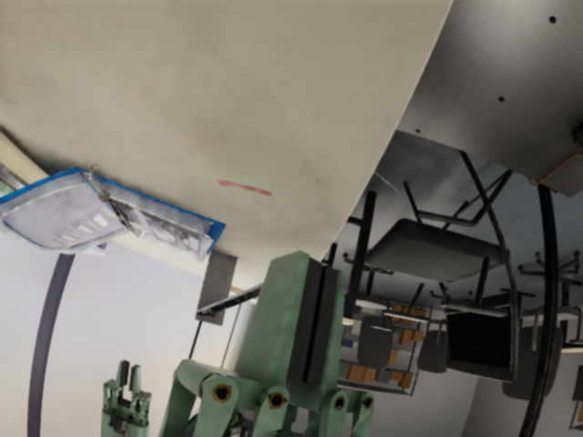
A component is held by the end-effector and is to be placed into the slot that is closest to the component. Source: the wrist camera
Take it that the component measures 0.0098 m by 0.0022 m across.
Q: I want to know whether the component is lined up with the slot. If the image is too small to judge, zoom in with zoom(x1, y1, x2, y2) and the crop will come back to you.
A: zoom(160, 260, 260, 360)
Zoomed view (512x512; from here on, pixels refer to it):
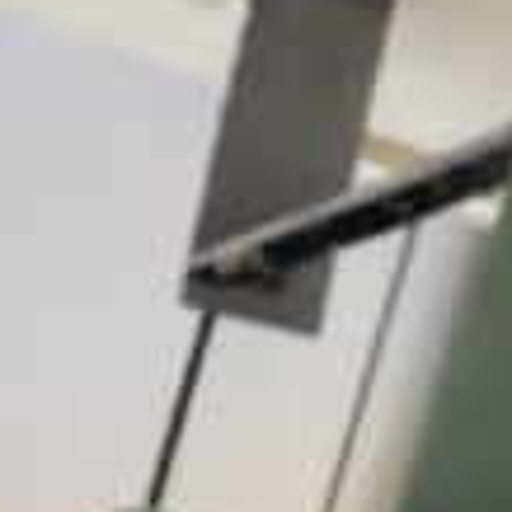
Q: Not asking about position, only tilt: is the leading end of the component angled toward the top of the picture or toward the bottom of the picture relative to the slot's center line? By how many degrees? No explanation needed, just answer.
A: Down, 14 deg
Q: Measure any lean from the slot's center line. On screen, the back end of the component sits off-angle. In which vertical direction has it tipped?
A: Up
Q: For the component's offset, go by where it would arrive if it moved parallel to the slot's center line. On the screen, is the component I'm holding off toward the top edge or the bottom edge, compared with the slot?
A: top
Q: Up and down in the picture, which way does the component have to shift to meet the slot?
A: Down
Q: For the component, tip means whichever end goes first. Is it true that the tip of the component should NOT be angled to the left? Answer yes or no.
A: yes
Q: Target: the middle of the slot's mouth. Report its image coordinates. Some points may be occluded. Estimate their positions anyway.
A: (251, 278)
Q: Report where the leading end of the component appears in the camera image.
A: (203, 276)
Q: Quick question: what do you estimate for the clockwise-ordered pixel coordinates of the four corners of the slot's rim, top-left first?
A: (219, 256), (288, 273), (283, 298), (213, 281)
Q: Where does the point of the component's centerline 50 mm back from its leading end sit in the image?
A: (354, 217)
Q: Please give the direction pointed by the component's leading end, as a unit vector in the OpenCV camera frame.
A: [-0.65, 0.43, 0.63]
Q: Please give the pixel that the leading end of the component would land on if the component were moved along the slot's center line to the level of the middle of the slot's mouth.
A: (202, 266)
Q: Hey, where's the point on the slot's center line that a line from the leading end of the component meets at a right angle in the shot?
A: (256, 289)
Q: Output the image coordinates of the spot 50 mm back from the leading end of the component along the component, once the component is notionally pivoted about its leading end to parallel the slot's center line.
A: (208, 315)
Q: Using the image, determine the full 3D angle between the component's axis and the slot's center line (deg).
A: 26 deg
